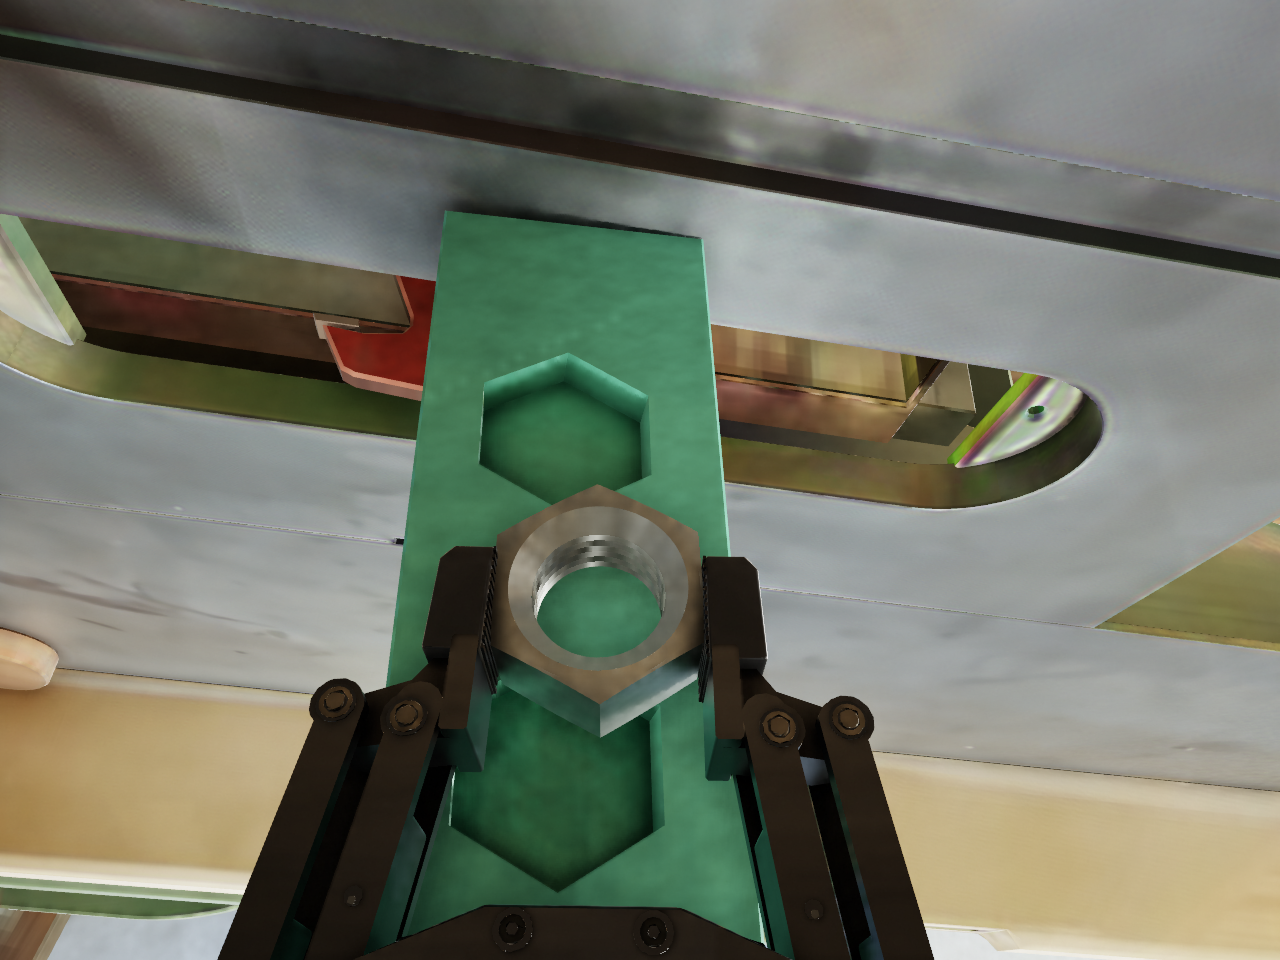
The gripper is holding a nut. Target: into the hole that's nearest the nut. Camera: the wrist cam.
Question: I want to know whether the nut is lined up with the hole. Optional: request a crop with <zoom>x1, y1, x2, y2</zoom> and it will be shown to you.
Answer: <zoom>210, 280, 890, 960</zoom>
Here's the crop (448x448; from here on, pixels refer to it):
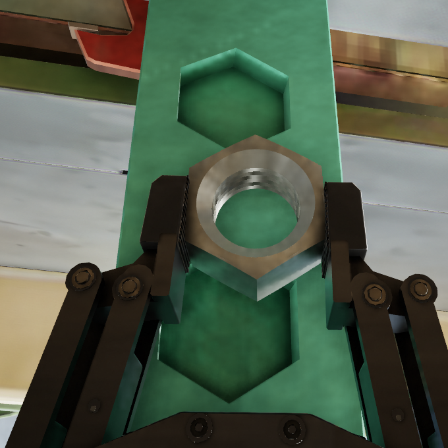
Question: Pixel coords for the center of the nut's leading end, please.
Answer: (256, 230)
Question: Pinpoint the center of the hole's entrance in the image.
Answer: (230, 317)
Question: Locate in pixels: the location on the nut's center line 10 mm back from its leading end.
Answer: (256, 215)
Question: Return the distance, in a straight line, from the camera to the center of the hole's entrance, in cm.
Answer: 16.6 cm
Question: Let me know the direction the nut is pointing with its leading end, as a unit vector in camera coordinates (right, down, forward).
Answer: [-0.03, 0.53, 0.84]
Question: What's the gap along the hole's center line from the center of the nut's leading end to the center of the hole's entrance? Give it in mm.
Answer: Hard to tell from nearly end-on: about 9 to 27 mm. A look from the side would help.
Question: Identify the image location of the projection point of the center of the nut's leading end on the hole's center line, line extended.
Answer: (237, 301)
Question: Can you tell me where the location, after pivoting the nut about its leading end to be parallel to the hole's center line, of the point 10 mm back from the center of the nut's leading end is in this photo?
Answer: (261, 216)
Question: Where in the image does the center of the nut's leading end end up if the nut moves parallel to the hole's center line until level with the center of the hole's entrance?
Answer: (248, 252)
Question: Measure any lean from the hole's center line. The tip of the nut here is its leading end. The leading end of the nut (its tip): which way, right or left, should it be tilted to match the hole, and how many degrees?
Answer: Left, 8°
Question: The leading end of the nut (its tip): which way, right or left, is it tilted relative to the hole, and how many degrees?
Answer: Right, 8°
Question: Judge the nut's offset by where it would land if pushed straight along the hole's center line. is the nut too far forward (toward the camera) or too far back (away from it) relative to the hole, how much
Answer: too far back, 19.3 mm
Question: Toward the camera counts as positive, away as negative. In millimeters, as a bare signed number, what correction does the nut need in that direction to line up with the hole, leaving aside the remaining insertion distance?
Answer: 19.3
